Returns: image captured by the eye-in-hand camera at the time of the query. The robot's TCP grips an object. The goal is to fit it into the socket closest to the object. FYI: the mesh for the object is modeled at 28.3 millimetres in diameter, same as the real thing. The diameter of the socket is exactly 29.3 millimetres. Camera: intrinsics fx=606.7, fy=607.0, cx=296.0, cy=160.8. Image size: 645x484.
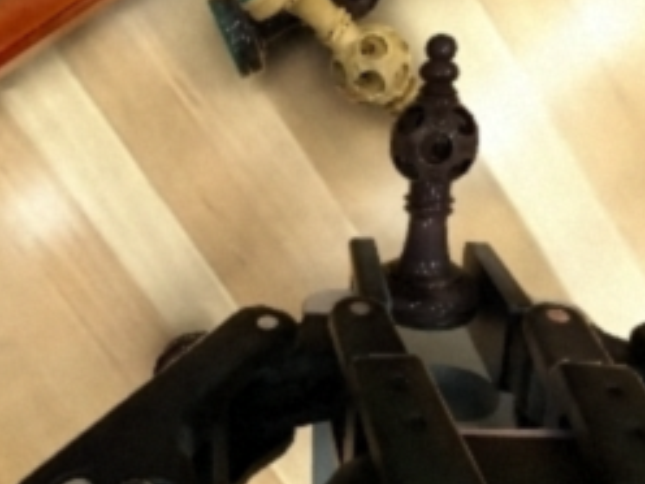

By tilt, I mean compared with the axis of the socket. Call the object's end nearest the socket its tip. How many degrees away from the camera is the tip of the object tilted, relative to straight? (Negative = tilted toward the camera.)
3°
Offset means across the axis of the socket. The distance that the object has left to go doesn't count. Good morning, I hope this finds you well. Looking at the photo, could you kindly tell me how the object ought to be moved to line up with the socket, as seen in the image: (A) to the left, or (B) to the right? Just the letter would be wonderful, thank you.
B
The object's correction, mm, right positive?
7 mm
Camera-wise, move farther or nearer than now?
Farther
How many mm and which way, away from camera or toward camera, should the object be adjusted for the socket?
7 mm away from the camera.
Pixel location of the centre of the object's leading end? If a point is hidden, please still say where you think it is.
[421, 306]
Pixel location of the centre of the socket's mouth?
[444, 390]
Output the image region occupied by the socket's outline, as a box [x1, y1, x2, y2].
[390, 364, 500, 422]
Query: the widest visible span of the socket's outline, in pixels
112
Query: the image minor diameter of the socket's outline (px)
55
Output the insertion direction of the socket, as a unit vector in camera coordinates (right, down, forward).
[0.00, 0.99, 0.17]
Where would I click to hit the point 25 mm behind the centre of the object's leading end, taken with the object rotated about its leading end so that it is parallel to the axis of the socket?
[425, 212]
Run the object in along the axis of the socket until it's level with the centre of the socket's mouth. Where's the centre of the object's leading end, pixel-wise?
[418, 400]
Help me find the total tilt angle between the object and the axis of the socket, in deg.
3
